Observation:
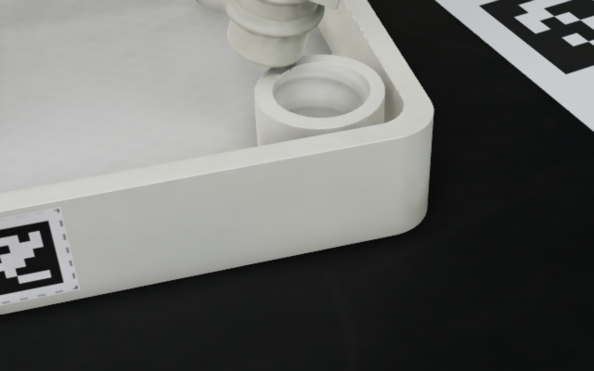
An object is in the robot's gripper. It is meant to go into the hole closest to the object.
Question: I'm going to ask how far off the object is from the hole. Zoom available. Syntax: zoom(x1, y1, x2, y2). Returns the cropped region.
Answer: zoom(100, 0, 410, 310)
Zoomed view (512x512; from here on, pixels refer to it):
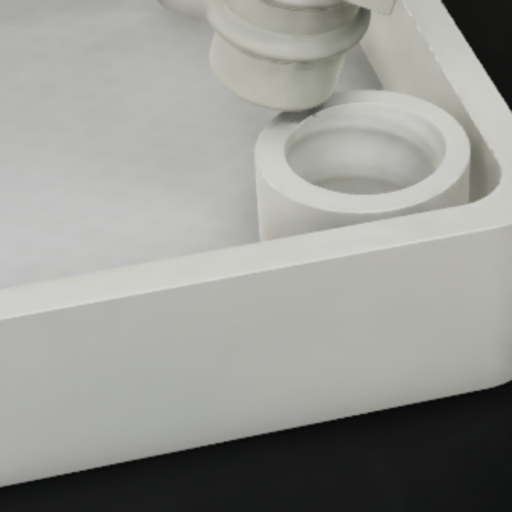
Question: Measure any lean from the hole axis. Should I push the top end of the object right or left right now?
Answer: Left
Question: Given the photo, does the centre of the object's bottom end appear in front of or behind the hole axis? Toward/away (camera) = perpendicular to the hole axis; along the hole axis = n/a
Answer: behind
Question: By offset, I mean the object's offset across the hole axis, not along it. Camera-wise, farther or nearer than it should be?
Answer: Farther
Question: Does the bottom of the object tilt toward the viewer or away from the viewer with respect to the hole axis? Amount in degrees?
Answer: 4° away
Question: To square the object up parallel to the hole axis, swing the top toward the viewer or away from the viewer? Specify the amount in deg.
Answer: 4° away
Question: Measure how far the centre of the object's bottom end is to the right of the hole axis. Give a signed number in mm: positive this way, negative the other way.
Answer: -14
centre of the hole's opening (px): [365, 147]
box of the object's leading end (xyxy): [207, 36, 333, 115]
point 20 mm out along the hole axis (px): [362, 32]
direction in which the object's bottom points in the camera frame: [-0.25, 0.71, 0.66]
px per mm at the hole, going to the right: 6.6
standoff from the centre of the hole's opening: 5 mm
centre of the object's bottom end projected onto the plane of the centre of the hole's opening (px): [272, 100]
